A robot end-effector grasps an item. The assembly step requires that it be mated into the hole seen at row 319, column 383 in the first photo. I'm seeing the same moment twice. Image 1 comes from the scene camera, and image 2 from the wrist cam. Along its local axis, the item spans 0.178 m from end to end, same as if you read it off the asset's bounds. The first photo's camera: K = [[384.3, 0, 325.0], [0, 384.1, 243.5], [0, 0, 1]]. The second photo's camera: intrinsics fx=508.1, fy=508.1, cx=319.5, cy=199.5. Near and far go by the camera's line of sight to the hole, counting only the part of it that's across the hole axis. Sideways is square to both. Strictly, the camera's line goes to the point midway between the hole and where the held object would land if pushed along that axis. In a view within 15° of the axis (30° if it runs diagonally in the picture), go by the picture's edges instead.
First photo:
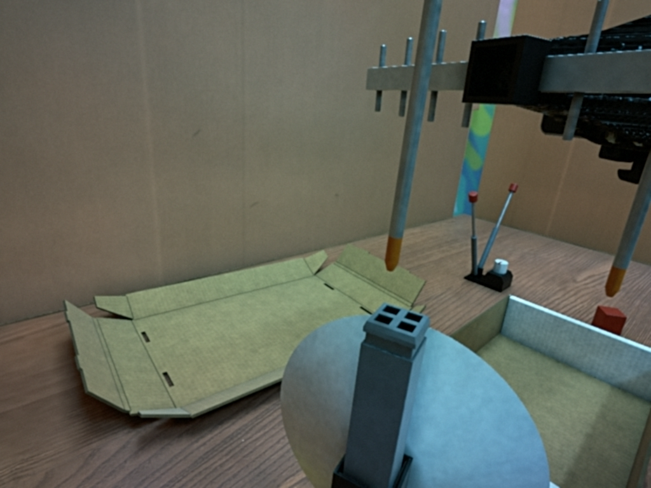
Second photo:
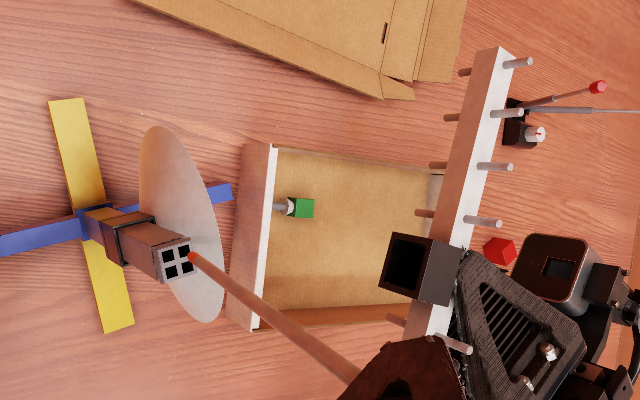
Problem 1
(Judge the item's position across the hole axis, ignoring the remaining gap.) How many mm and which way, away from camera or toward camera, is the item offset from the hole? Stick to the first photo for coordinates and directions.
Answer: 6.5 mm away from the camera.
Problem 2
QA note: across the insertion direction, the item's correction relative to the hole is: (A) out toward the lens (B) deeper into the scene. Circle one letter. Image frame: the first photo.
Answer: A
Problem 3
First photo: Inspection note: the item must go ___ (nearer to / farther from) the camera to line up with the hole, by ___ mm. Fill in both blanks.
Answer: Nearer to, 6.5 mm
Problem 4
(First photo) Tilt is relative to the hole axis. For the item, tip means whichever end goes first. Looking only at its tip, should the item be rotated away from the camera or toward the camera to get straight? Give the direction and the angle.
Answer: Toward the camera, 4°
